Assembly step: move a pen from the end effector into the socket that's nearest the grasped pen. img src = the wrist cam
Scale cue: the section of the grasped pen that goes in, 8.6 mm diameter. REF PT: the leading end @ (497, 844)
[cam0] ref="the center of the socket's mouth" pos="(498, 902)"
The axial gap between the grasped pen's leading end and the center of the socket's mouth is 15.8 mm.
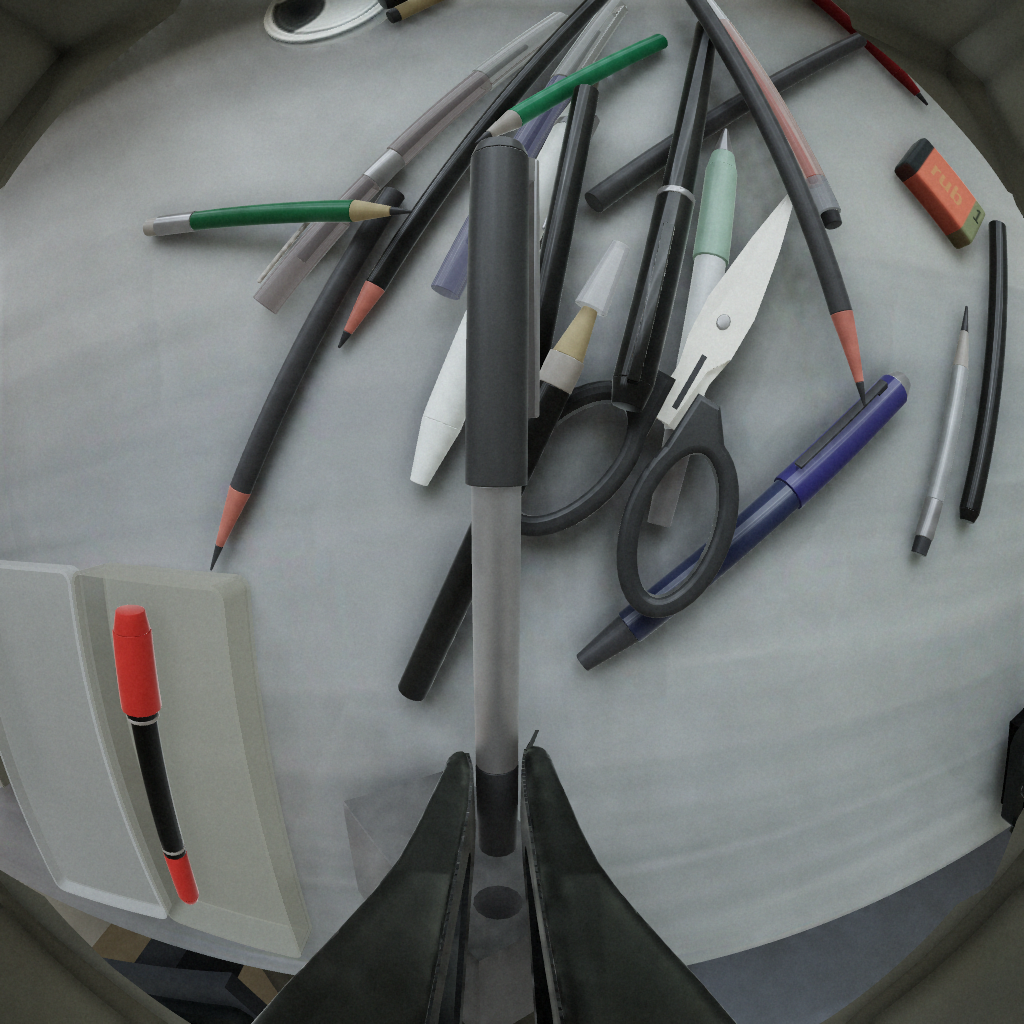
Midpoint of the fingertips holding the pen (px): (498, 767)
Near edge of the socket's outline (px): (497, 919)
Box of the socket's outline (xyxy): [473, 885, 522, 919]
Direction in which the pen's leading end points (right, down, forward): [-0.01, 0.99, 0.15]
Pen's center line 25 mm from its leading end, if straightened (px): (499, 753)
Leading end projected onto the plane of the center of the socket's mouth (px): (497, 890)

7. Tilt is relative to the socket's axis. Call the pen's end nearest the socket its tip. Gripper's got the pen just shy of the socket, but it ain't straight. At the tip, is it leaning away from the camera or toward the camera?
Away

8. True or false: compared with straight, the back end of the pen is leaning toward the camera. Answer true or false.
true

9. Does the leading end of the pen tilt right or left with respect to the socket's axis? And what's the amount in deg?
1 deg right

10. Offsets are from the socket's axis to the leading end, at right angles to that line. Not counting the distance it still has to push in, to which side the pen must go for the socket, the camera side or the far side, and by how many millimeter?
To the camera side, 4 mm.
